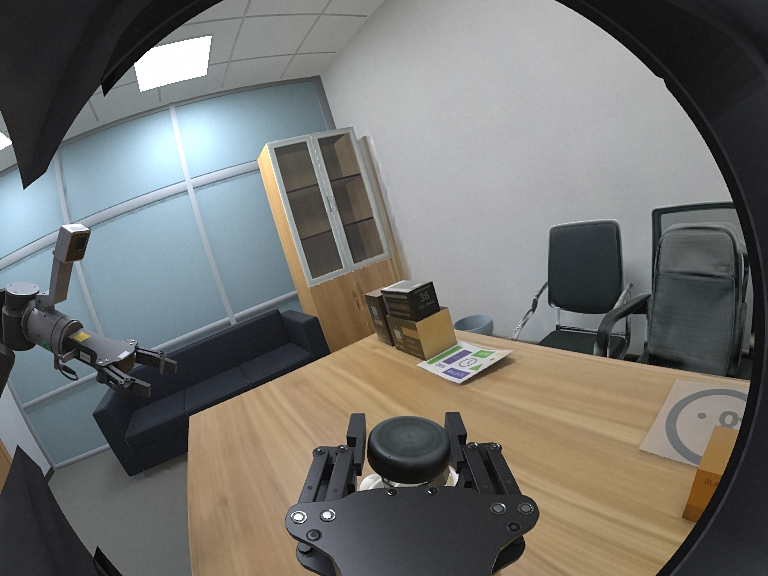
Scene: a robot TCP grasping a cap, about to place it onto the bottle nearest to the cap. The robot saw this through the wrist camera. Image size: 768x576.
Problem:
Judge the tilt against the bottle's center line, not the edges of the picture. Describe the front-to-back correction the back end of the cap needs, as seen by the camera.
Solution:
Leaning away from the camera
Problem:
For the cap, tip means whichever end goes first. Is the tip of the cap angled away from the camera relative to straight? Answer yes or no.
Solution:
yes
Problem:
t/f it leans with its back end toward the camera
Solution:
true
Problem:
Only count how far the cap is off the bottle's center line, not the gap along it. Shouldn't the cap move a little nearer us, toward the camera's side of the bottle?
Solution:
No
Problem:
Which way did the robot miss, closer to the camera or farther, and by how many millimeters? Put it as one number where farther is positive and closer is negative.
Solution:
-2 mm
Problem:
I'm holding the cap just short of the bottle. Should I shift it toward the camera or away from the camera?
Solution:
I should shift it away from the camera.
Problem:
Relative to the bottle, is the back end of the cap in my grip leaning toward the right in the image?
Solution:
Yes
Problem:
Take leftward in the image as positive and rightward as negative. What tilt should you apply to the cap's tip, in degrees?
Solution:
-17.7°
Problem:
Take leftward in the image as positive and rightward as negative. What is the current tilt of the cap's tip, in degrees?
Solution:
17.7°
